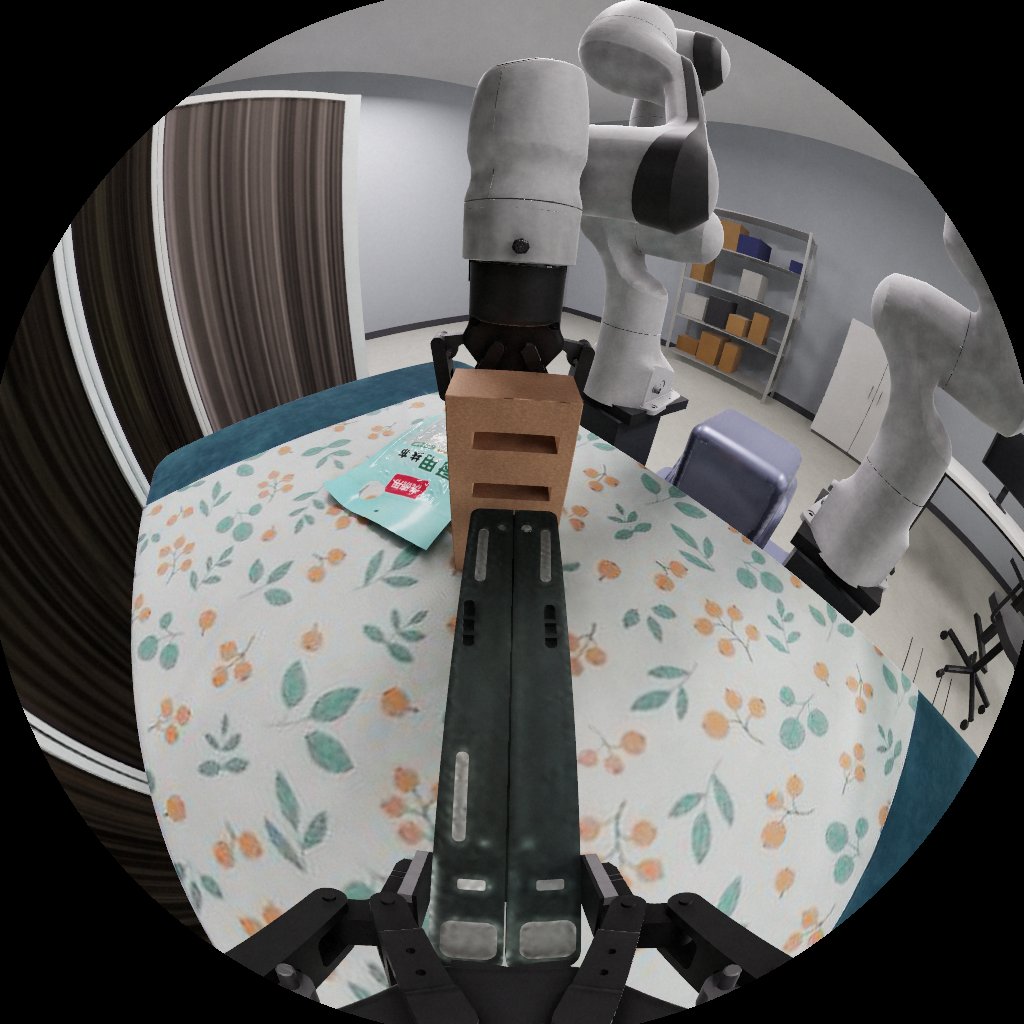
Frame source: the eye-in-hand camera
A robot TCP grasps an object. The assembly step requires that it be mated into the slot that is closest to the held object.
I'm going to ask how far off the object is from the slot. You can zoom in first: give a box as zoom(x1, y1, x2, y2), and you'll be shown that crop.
zoom(320, 410, 780, 870)
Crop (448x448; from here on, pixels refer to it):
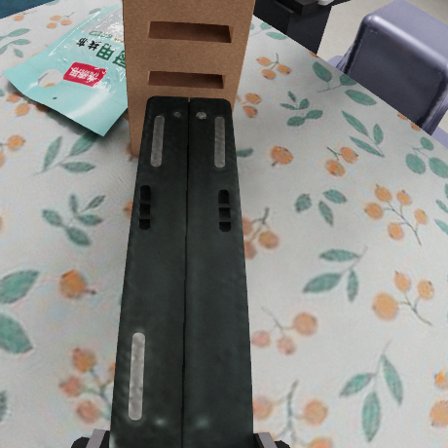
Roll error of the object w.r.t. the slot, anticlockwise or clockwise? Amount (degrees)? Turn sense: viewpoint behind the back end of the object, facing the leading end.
1° anticlockwise
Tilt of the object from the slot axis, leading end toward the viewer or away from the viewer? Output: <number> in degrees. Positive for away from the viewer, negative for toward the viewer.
1
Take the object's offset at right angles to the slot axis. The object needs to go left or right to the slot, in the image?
Left
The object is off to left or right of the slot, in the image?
Right
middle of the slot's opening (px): (186, 79)
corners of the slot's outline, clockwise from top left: (147, 70), (226, 74), (223, 89), (147, 85)
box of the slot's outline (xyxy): [147, 70, 226, 89]
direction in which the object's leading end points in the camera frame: [0.02, -0.67, 0.74]
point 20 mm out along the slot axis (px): (186, 96)
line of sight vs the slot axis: 39°
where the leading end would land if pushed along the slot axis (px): (188, 81)
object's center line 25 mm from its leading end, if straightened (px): (188, 128)
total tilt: 1°
